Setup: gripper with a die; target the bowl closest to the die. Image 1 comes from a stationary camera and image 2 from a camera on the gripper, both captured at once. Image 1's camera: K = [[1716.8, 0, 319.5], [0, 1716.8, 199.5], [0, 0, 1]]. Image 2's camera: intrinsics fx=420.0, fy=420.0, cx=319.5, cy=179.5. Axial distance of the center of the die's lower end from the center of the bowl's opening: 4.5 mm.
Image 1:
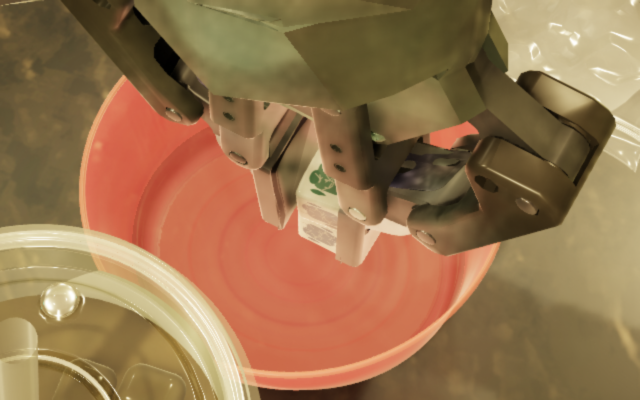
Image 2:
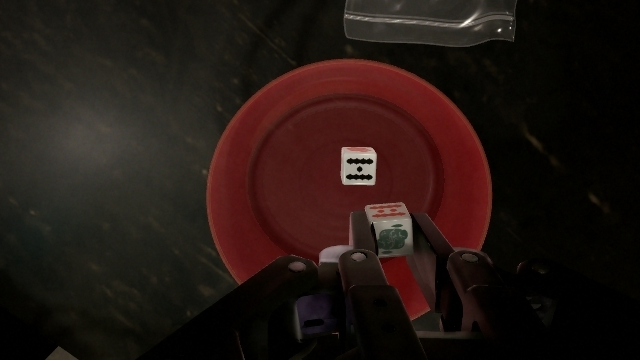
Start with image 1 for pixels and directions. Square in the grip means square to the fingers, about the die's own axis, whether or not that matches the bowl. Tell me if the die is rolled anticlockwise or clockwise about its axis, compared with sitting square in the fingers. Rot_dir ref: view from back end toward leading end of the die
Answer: anticlockwise

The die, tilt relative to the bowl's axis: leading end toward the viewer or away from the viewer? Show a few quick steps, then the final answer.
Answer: If it were straight, the die would be seen about 29° from end-on
It's seen about 24° from end-on
Its back end leans 29 - 24 = 5° toward the viewer, so its leading end points away from the viewer
=> away

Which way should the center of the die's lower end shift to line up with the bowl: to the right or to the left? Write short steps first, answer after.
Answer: Leading end at (335, 202), bowl at (293, 176)
Gap along the axis ≈ 4.5 mm
Pushed straight in, it lands at (335, 210)
Its miss has a component of 40.8 px to the right
Scale that way ≈ 3.65 px/mm
Offset = 40.8 / 3.65 = 11.2 mm
=> left

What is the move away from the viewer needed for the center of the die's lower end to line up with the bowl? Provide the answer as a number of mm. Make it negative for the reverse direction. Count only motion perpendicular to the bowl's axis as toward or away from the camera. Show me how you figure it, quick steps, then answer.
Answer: Image 1: leading end at (335, 202), bowl at (293, 176)
Image 2: leading end at (385, 220), bowl at (347, 207)
Let g be the gap along the axis, d the offset away from image 1's camera, and s the offset to the right in image 1
s ≈ 11.2 mm
In image 1 it looks -7.5 mm out along the axis: 0.5 g + 0.87 d - 0.02 s = -7.5
In image 2 it looks 7.7 mm out along the axis: 0.3 g - 0.9 d - 0.32 s = 7.7
Solving: g = 4.6 mm, d = -11.0 mm
=> +11.0

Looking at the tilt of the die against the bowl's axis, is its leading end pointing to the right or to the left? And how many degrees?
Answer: 1 degree right

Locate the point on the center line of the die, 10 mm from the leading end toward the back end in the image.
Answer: (334, 186)

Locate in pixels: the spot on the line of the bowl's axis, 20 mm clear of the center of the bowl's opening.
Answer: (291, 138)

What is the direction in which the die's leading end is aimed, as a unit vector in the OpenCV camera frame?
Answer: [0.03, 0.41, 0.91]

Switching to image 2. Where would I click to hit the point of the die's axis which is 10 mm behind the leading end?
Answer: (389, 231)

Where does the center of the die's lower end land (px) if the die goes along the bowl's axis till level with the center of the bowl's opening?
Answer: (383, 217)
